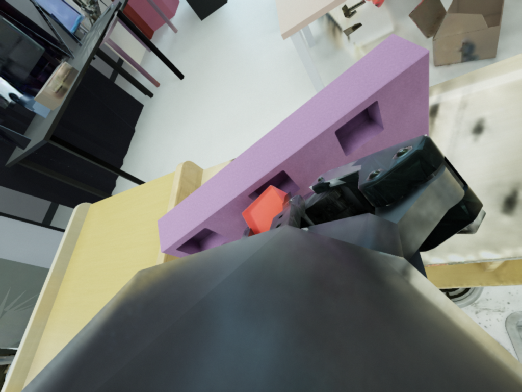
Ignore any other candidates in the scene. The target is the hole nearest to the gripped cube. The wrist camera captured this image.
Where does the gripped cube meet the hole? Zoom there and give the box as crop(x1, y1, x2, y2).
crop(200, 110, 340, 250)
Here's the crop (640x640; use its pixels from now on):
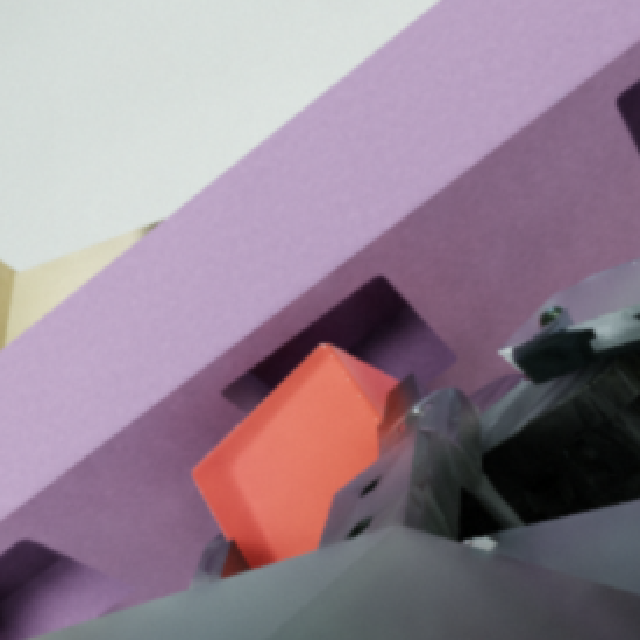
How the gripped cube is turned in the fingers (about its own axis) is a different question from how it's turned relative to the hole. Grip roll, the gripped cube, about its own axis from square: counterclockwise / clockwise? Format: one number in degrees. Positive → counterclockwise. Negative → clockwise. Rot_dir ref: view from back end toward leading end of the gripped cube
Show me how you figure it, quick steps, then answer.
Across its leading end, its midline runs from (242, 489) to (373, 364)
Square in the fingers, that would run from (236, 486) to (379, 368)
So it's rolled about 8° counterclockwise
Answer: 8
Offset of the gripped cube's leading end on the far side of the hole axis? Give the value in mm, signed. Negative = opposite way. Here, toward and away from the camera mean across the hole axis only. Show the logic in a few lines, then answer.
Leading end at (306, 428), hole at (344, 375)
Gap along the axis ≈ 9.0 mm
Pushed straight in, it lands at (286, 387)
Its miss has a component of 15.9 px towards the camera
Scale that way ≈ 3.71 px/mm
Offset = 15.9 / 3.71 = 4.3 mm
Answer: -4.3
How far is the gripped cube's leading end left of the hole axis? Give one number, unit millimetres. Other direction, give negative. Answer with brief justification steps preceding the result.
Leading end at (306, 428), hole at (344, 375)
Gap along the axis ≈ 9.0 mm
Pushed straight in, it lands at (286, 387)
Its miss has a component of 56.7 px left
Scale that way ≈ 6.09 px/mm
Offset = 56.7 / 6.09 = 9.3 mm
Answer: 9.3
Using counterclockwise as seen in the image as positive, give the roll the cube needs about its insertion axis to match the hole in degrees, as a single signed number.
-8
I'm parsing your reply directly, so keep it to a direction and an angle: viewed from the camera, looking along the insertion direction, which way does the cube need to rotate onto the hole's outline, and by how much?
clockwise 8°
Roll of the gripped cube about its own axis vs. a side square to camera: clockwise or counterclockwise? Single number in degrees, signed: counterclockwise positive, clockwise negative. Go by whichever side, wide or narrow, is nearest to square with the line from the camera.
20
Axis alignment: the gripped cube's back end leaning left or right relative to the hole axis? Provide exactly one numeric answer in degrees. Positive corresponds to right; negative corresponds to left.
6
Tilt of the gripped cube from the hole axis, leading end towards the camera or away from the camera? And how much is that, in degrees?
4 degrees towards
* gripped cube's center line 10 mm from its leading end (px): (337, 475)
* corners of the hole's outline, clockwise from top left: (218, 392), (380, 272), (459, 360), (313, 463)
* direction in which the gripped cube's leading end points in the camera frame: [-0.45, -0.70, 0.55]
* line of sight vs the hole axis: 53 degrees
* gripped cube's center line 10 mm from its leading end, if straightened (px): (330, 476)
